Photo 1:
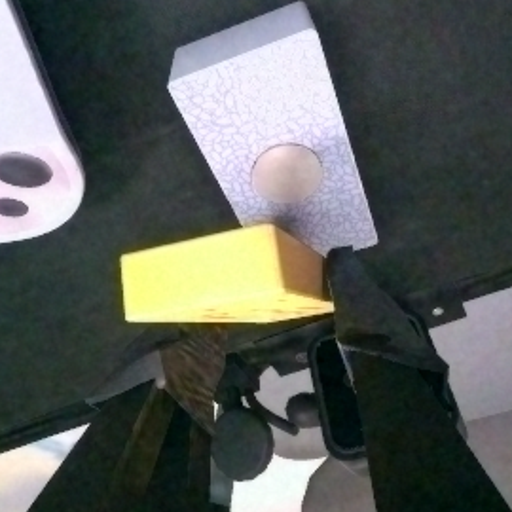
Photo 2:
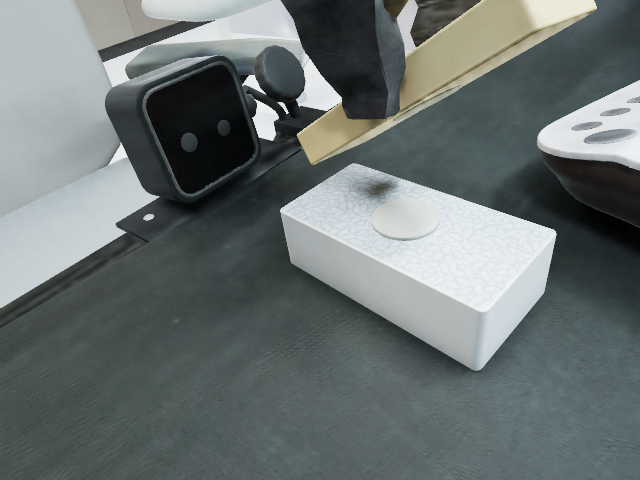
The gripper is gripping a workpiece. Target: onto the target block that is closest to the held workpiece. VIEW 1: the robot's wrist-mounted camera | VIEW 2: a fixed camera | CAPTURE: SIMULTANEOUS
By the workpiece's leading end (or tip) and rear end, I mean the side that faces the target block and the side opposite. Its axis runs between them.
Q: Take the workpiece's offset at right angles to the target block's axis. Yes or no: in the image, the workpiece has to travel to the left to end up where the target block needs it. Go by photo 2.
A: Yes
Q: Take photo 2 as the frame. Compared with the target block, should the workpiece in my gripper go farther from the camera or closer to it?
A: It should go closer to the camera.
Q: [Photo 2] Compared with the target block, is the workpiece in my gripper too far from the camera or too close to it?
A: It's too far from the camera.
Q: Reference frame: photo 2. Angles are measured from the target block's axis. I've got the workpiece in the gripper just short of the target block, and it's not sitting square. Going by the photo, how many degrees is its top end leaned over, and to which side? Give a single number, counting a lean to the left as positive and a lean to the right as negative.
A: 24°
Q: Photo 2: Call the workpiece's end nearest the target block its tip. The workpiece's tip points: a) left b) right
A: b
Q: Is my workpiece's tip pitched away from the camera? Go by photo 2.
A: No.
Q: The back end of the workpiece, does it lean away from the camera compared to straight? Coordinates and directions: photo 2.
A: Yes
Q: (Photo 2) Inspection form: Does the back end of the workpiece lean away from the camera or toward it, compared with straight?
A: The back end leans 27° away from the camera.
